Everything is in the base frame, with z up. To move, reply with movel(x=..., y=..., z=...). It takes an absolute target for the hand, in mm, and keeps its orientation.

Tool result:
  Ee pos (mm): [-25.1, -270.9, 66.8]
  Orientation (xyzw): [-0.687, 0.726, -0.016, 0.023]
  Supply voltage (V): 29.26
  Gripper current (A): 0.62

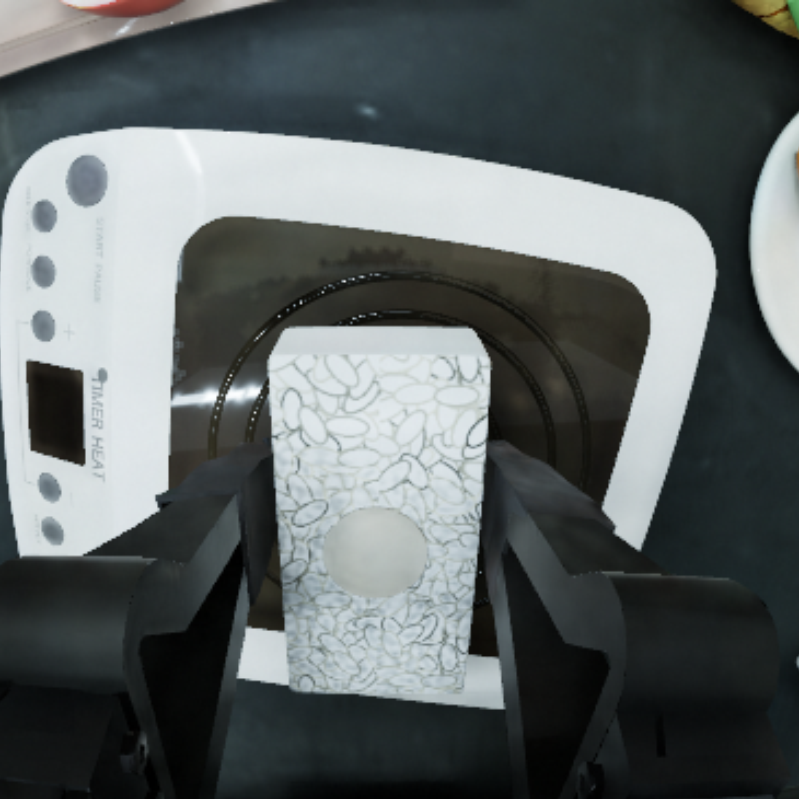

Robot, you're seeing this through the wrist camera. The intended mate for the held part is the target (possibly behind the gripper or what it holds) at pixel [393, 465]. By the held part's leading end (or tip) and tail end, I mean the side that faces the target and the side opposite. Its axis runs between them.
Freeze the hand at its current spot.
movel(x=-25.1, y=-270.9, z=66.8)
